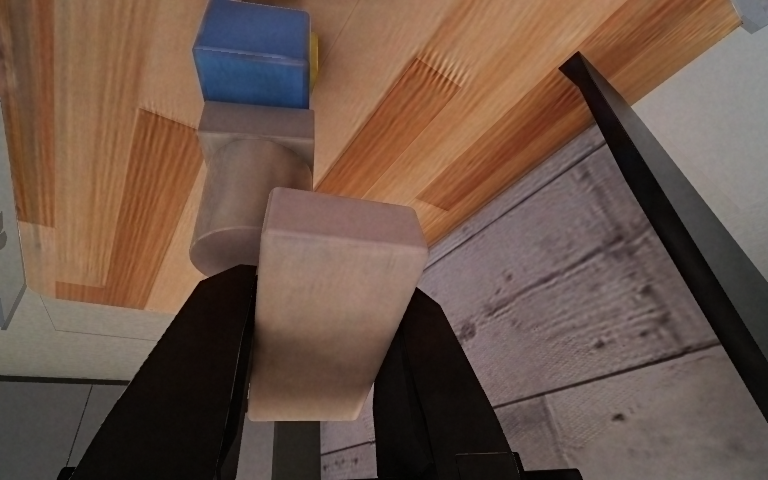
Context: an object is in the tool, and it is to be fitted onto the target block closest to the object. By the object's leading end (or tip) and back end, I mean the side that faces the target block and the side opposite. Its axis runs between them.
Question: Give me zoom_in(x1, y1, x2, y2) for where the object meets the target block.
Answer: zoom_in(110, 50, 540, 480)
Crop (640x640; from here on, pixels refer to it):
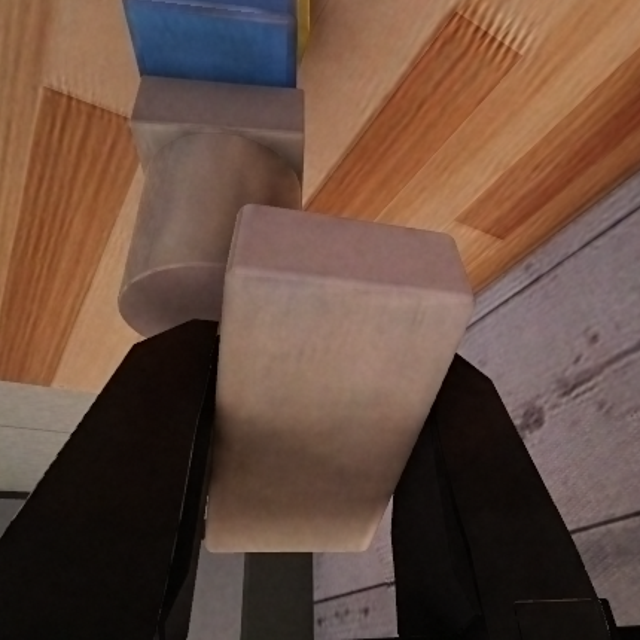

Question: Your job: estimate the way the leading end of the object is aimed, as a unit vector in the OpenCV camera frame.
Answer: [-0.13, -0.63, 0.77]

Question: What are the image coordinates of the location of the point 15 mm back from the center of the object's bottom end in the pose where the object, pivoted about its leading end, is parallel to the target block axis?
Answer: (318, 462)

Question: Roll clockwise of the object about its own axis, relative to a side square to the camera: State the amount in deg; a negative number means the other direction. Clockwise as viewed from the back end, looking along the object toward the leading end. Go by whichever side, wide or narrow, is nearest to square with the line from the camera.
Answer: 9

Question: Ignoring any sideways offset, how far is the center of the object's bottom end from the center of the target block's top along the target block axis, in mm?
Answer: 10.7 mm

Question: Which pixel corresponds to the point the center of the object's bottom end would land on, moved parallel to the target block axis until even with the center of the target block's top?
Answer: (316, 315)

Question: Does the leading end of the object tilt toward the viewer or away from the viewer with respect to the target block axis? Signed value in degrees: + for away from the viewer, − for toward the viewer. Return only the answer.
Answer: 16

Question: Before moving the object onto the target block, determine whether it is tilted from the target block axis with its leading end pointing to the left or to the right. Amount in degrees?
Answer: right, 2 degrees

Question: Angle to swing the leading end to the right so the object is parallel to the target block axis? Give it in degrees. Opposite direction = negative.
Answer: -2

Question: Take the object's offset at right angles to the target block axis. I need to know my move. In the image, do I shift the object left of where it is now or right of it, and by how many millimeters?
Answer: Left of it, 17.2 mm

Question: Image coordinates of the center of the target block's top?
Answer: (213, 316)

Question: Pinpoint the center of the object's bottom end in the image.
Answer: (316, 370)

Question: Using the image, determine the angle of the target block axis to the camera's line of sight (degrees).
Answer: 59 degrees

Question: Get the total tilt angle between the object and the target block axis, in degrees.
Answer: 17 degrees
